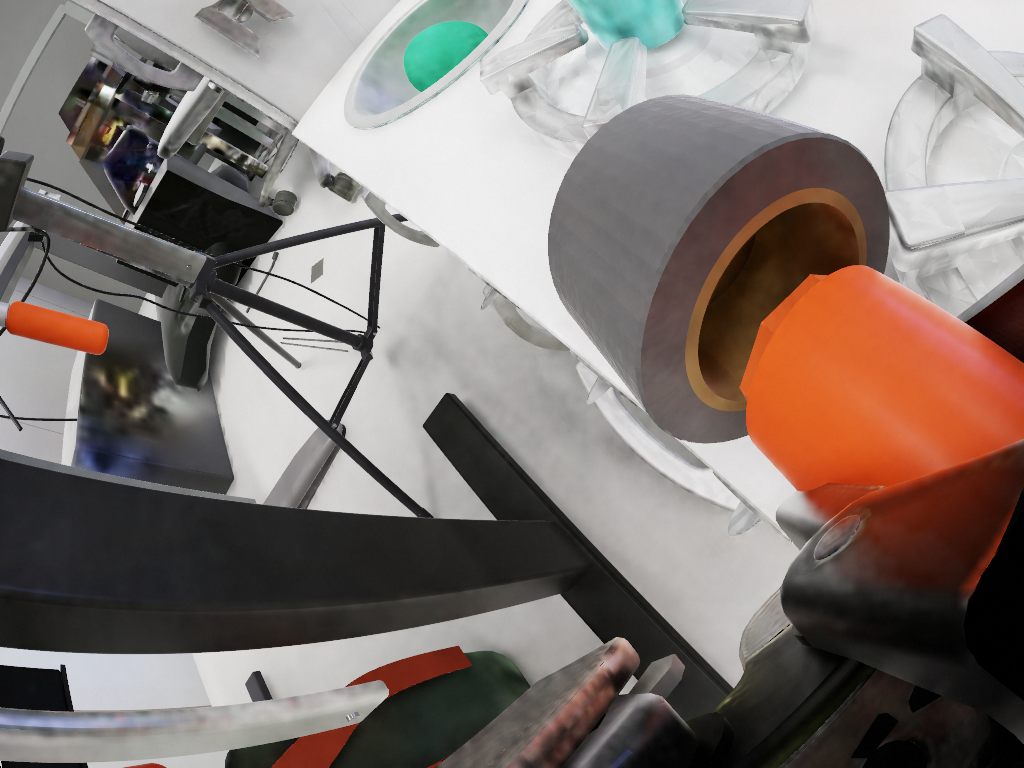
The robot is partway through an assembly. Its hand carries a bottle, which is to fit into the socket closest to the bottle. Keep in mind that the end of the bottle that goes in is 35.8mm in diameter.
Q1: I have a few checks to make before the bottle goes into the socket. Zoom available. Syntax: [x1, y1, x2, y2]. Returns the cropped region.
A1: [510, 80, 990, 560]
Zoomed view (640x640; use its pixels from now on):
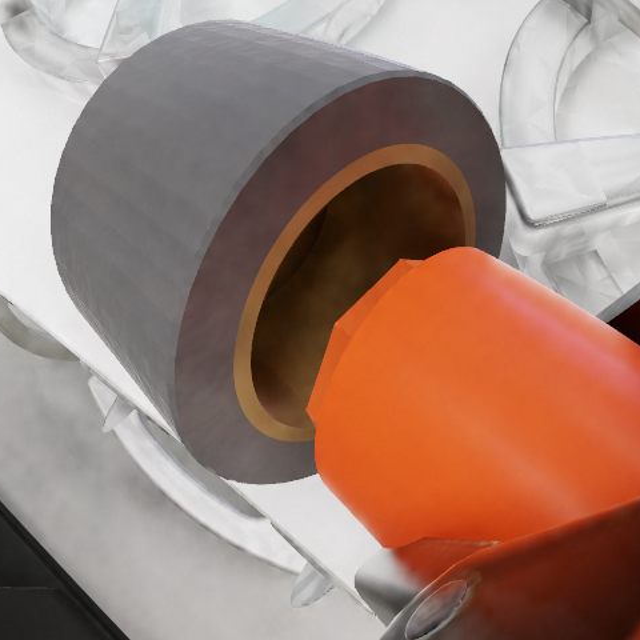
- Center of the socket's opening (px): (370, 306)
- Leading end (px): (395, 361)
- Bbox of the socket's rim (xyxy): [250, 163, 465, 428]
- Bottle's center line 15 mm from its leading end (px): (477, 428)
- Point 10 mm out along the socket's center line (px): (427, 351)
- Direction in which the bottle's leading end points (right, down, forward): [-0.27, -0.54, 0.80]
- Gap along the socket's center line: 3.5 mm
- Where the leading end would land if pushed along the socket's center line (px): (377, 346)
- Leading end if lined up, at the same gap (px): (390, 321)
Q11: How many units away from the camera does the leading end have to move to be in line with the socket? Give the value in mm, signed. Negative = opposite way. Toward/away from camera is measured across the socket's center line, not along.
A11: -6.9
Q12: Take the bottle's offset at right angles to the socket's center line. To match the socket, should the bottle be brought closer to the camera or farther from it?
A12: Closer
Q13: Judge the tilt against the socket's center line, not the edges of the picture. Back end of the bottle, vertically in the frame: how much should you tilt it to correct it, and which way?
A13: 3°, down
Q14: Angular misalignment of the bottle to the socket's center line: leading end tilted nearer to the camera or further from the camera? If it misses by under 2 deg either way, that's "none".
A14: Further
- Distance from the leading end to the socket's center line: 7.7 mm
